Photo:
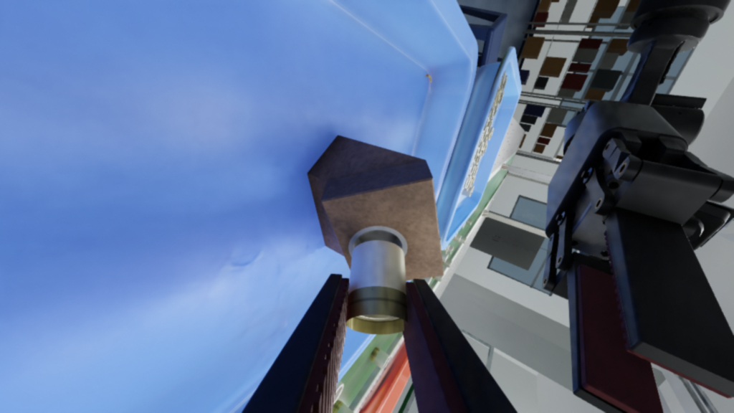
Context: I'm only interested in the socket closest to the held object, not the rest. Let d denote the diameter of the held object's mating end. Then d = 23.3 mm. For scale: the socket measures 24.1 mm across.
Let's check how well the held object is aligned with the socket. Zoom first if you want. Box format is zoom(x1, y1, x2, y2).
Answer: zoom(270, 170, 470, 370)
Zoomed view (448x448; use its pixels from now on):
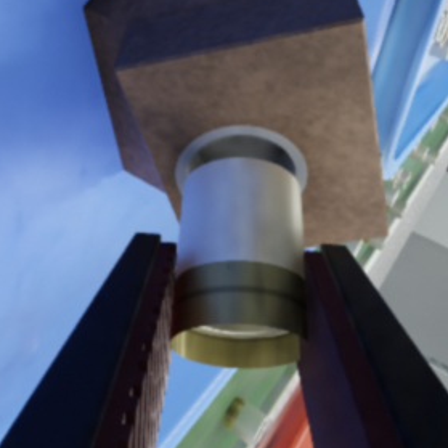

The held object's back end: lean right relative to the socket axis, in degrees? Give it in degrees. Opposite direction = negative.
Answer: -1

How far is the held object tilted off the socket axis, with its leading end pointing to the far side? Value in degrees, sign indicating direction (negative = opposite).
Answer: -14

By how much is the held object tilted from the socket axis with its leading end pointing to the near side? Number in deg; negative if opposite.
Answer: 14

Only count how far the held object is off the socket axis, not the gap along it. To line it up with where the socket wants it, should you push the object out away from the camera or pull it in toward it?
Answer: Push out

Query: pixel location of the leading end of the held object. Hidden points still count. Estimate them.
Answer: [241, 189]

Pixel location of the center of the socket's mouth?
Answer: [241, 176]

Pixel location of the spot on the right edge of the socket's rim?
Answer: [296, 176]

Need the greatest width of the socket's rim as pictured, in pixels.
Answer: 110 px

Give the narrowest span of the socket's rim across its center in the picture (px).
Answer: 80 px

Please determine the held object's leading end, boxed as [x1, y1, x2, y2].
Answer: [183, 156, 300, 217]

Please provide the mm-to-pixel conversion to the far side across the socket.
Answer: 3.3

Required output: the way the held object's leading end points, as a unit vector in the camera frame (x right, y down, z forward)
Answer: [0.04, -0.74, 0.67]

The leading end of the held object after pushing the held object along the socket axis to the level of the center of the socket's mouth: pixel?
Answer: [240, 157]
